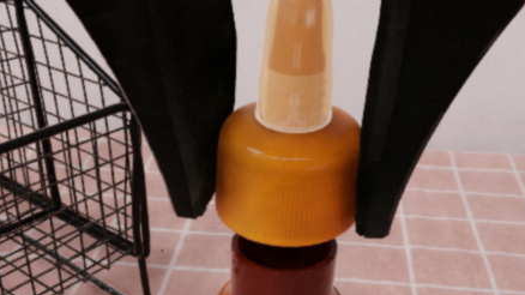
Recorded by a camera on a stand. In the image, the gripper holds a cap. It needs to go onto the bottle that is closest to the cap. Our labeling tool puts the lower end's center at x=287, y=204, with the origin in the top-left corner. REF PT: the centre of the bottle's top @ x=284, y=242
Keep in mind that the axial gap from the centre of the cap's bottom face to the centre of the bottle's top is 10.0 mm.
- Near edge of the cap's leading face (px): x=285, y=248
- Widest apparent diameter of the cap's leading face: 144 px
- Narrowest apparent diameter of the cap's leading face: 80 px
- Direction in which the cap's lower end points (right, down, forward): [-0.03, 0.82, 0.57]
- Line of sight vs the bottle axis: 57 deg
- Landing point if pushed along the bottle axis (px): x=285, y=242
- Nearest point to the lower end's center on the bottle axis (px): x=286, y=204
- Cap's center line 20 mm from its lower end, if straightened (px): x=291, y=121
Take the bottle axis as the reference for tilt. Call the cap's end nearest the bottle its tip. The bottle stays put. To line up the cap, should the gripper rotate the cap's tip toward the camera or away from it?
Rotate the tip 3° toward the camera.
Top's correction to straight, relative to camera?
3° away from the camera.
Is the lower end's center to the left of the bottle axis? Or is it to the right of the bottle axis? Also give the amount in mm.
0.3 mm right
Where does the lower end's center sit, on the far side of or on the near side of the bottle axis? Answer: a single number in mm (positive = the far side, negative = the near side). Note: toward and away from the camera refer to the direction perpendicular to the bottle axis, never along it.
0.0
